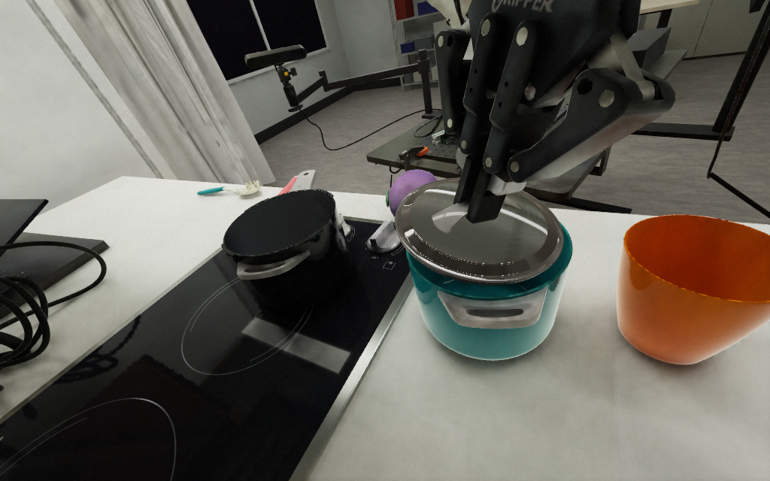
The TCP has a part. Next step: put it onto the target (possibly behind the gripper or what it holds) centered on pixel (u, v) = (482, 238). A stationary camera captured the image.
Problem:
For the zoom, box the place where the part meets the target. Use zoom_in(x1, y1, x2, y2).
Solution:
zoom_in(340, 90, 640, 390)
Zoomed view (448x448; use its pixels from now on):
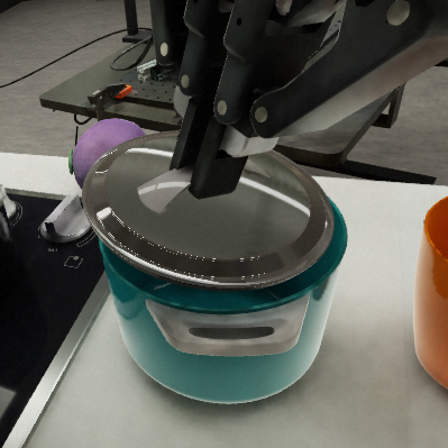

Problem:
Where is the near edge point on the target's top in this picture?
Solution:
(216, 311)

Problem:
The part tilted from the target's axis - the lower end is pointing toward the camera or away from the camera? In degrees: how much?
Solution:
Away, 3°

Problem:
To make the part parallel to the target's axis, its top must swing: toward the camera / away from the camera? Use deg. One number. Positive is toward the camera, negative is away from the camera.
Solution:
-3

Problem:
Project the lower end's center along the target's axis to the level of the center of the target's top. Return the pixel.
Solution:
(201, 221)

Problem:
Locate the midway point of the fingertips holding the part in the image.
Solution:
(201, 181)

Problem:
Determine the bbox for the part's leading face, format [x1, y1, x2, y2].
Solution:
[85, 139, 326, 291]

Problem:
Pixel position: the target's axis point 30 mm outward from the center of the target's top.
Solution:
(212, 169)

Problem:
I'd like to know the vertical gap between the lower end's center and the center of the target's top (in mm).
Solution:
12.5 mm

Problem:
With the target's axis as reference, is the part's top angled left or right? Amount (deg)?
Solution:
Right, 11°

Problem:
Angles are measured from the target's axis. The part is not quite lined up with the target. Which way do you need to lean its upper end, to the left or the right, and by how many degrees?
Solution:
To the left, 11°

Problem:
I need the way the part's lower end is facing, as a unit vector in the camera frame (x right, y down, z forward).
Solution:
[0.03, 0.74, 0.67]

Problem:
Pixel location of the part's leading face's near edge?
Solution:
(199, 289)

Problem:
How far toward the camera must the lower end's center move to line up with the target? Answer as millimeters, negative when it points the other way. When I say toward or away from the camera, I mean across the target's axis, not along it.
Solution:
0.3

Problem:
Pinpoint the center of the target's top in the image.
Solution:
(213, 221)

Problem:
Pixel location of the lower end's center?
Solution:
(200, 201)
